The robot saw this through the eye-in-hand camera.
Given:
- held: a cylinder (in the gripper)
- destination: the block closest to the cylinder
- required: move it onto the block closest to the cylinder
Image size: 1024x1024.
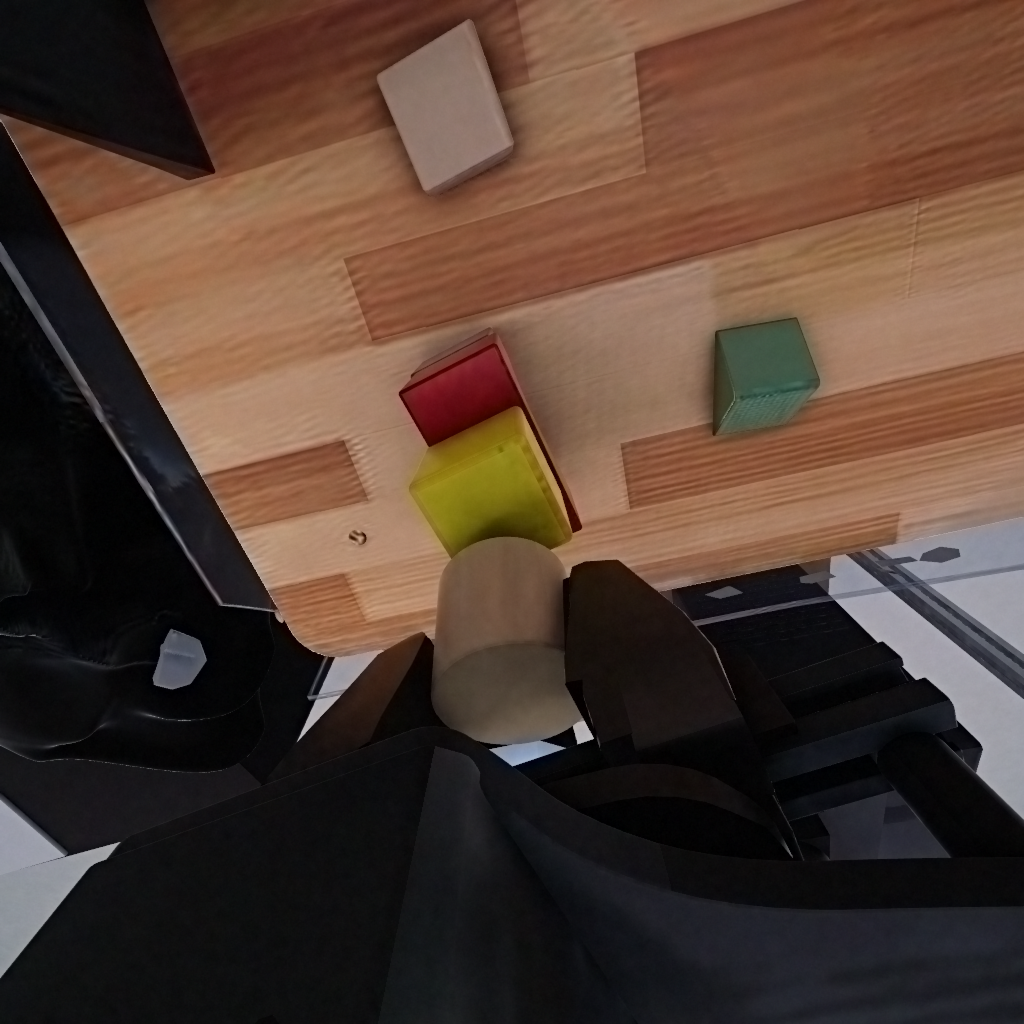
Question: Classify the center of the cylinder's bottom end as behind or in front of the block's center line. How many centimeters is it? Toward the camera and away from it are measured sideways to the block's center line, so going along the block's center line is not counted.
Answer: behind, 1.37 cm

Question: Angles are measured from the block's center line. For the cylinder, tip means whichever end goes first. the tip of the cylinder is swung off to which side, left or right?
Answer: left

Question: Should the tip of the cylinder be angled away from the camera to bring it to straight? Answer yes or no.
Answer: yes

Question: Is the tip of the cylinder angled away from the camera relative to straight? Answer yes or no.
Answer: no

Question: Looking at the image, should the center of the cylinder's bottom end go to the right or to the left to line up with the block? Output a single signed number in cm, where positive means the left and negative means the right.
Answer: 0.31

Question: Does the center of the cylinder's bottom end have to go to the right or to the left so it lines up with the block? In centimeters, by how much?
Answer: left, 0.31 cm

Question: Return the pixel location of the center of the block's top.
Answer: (492,517)

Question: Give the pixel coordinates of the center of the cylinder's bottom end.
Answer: (503,588)

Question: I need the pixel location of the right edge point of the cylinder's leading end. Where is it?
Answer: (567,586)

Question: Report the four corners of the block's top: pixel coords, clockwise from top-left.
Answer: (404,490), (520,434), (574,541), (467,587)

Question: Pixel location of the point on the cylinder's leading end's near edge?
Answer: (506,535)

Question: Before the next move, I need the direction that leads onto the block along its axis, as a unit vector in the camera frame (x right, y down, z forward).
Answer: [-0.01, -0.44, 0.90]

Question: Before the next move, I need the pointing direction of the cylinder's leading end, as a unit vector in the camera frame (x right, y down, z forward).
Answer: [-0.08, -0.54, 0.84]

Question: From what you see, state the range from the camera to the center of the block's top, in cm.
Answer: 10.8 cm

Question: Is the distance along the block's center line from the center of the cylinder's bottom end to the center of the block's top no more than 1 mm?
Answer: no

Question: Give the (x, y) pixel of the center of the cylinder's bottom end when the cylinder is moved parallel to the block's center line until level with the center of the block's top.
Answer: (503,568)
